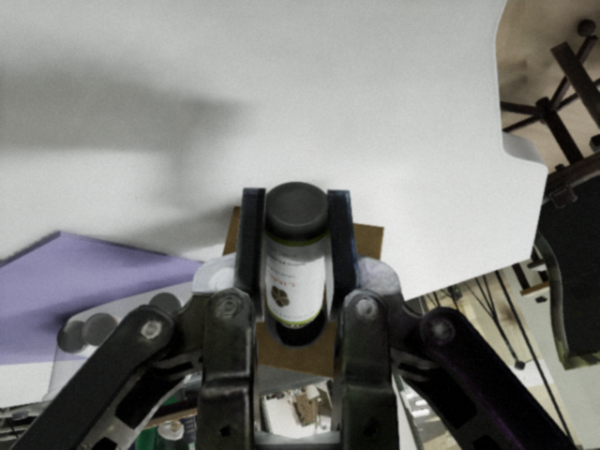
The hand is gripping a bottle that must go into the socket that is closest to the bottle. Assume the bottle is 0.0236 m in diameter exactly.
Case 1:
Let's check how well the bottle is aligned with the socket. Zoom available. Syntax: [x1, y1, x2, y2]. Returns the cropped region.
[170, 160, 420, 410]
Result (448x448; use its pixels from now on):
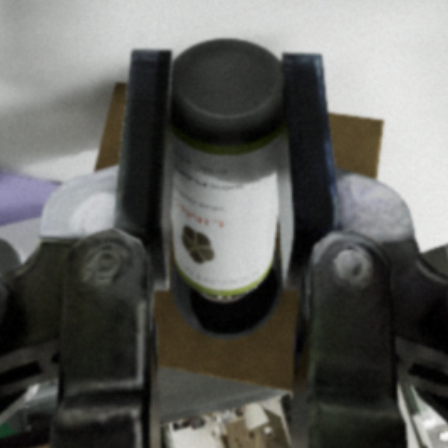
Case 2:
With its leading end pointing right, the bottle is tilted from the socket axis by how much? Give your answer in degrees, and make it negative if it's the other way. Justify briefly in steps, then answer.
Leading end at (223, 273)
50 mm back along its center line: (225, 148)
If it were straight, that would be at (198, 235)
The difference has a component of 24.3 px right
At about 5.12 px/mm, that's 24.3 / 5.12 = 4.7 mm
Its rear end leans asin(4.7 / 50) = 5° that way, so its leading end points left
=> -5
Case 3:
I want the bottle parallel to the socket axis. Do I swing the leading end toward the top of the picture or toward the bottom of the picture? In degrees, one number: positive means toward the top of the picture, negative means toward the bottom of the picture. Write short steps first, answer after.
Leading end at (223, 273)
50 mm back along its center line: (225, 148)
If it were straight, that would be at (198, 235)
The difference has a component of 90.7 px toward the top of the picture
At about 5.03 px/mm, that's 90.7 / 5.03 = 18.0 mm
Its rear end leans asin(18.0 / 50) = 21° that way, so its leading end points toward the bottom of the picture
=> +21
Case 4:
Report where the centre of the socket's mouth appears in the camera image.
(226, 280)
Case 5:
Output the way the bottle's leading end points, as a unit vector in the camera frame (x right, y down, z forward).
[-0.02, 0.65, 0.76]
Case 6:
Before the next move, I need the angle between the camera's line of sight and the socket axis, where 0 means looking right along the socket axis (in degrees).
9 degrees
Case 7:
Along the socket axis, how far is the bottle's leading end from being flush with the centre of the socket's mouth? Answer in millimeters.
Unclear when looking along the axis: probably 6 to 27 mm. A look from the side would help.
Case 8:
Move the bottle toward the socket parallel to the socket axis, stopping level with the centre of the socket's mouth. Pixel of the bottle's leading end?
(226, 278)
